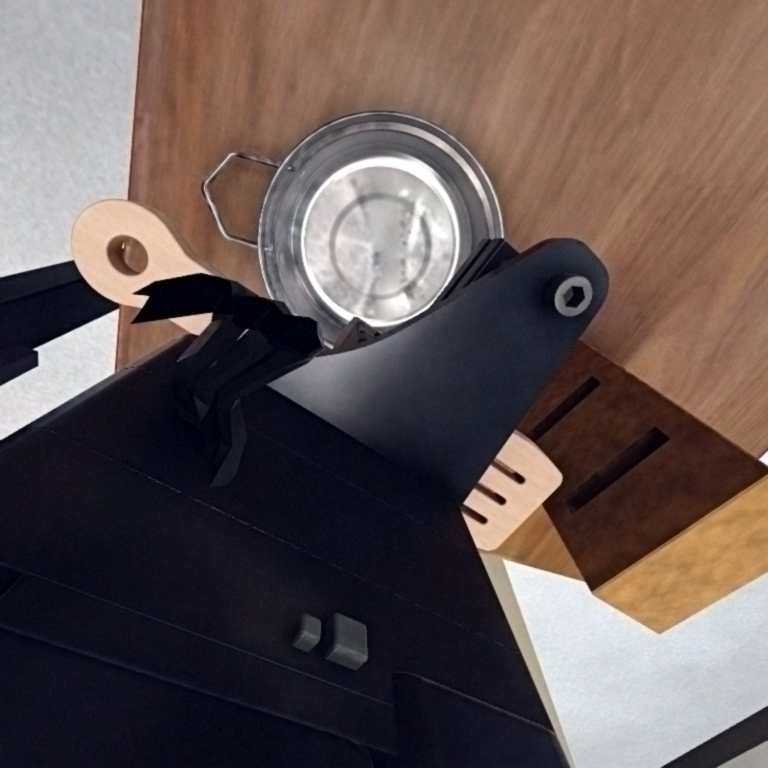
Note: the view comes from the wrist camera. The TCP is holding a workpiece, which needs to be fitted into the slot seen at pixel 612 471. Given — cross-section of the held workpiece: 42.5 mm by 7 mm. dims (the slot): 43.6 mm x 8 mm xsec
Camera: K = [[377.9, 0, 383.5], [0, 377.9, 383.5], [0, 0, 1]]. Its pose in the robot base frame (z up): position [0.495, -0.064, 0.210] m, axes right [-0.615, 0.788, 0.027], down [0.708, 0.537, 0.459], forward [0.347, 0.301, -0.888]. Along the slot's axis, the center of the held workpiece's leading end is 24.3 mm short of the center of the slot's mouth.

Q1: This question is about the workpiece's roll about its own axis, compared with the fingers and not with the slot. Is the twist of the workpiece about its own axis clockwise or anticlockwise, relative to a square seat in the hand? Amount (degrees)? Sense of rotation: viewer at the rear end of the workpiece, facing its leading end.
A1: 0 deg
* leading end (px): (524, 511)
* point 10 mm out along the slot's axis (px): (595, 458)
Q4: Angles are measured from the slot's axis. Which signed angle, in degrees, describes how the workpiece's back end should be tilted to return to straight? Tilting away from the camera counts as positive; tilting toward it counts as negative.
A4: -2°
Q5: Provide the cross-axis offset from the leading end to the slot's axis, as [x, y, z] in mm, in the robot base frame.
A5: [-28.0, 0.0, -12.0]
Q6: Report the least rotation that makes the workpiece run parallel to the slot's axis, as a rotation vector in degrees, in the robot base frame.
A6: [-2, 0, 0]
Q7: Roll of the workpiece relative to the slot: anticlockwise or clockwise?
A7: anticlockwise
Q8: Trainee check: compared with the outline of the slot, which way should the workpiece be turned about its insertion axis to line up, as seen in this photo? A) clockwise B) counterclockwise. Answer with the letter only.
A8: A
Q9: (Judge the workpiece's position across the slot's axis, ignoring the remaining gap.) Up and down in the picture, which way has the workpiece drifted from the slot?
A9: Down
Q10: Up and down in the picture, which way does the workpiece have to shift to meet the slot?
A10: Up
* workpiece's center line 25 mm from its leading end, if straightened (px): (473, 478)
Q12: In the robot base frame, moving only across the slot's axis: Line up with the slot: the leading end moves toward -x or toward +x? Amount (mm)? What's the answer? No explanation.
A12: -x, 28.0 mm
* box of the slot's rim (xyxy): [562, 426, 670, 514]
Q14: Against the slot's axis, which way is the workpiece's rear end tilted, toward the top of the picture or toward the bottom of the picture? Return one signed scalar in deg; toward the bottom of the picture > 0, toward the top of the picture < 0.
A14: 0
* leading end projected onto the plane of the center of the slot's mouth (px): (568, 540)
